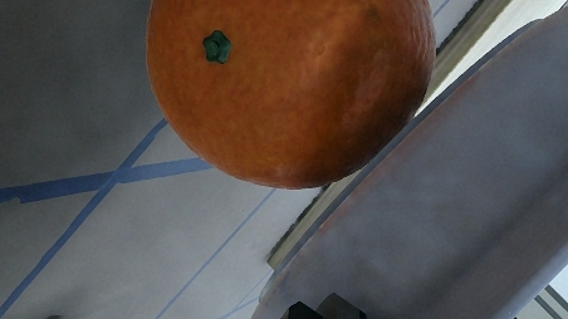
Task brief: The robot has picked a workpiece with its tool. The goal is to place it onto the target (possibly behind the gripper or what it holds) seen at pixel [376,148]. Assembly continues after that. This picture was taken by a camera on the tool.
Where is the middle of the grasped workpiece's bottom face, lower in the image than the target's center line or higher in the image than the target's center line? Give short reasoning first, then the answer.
Leading end at (402, 164), target at (376, 148)
Gap along the axis ≈ 8.1 mm
Pushed straight on, it lands at (380, 143)
Its miss has a component of 6.7 px toward the top of the picture
Scale that way ≈ 3.78 px/mm
Offset = 6.7 / 3.78 = 1.8 mm
Final answer: Higher
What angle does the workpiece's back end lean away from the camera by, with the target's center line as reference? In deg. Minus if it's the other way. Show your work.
If it were straight, the workpiece would be seen about 84° from end-on
It's seen about 84° from end-on
Its back end leans 84 - 84 = 0°
Final answer: 0
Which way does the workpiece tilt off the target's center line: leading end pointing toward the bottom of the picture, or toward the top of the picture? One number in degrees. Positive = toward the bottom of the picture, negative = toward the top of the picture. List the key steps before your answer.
Leading end at (402, 164)
30 mm back along its center line: (485, 247)
If it were straight, that would be at (485, 247)
The difference has a component of 0.0 px toward the bottom of the picture
At about 3.91 px/mm, that's 0.0 / 3.91 = 0.0 mm
Its back end leans asin(0.0 / 30) = 0° that way
Final answer: 0
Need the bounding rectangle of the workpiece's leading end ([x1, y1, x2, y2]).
[257, 17, 543, 304]
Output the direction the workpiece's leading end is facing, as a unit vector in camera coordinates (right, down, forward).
[-0.69, -0.70, 0.18]
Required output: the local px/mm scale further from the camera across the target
0.5
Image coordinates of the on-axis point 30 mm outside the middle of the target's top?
(458, 229)
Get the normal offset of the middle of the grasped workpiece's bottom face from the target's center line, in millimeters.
2.6
